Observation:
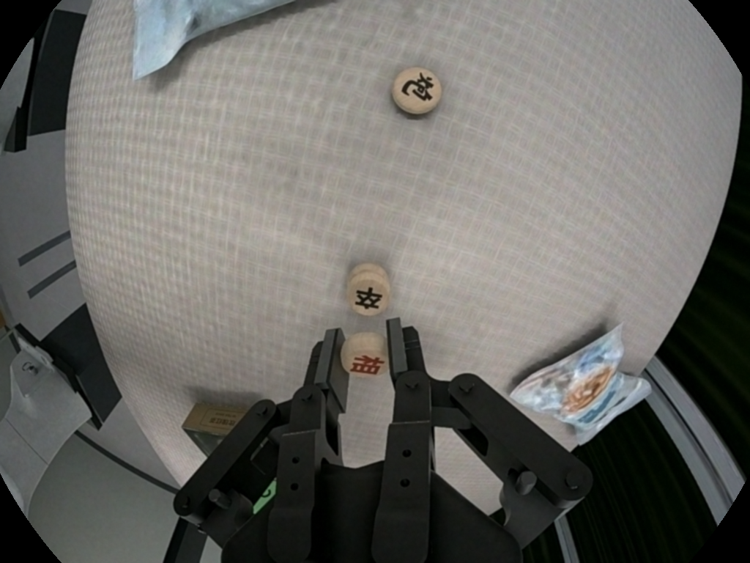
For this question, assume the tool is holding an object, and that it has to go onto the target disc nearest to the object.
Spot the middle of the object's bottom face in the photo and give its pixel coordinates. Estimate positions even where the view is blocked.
(366, 346)
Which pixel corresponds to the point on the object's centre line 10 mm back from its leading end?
(367, 363)
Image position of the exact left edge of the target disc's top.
(346, 296)
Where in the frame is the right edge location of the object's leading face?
(391, 346)
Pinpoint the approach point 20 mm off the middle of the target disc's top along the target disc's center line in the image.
(366, 319)
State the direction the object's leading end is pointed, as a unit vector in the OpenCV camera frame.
[-0.04, -0.62, 0.79]
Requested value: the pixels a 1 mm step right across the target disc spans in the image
1.9
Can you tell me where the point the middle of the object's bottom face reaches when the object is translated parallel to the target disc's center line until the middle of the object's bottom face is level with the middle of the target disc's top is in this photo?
(369, 315)
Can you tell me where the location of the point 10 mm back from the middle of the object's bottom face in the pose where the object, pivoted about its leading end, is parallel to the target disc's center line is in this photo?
(365, 360)
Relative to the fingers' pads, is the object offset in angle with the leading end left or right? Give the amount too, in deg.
0°
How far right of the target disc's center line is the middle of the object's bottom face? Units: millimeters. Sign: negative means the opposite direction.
+1.3
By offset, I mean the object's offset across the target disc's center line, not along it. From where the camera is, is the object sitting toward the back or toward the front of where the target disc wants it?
back
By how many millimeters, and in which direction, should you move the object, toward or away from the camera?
10.7 mm toward the camera
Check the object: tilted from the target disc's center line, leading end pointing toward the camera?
yes
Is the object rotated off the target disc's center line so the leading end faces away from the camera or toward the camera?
toward
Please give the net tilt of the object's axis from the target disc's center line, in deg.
12°
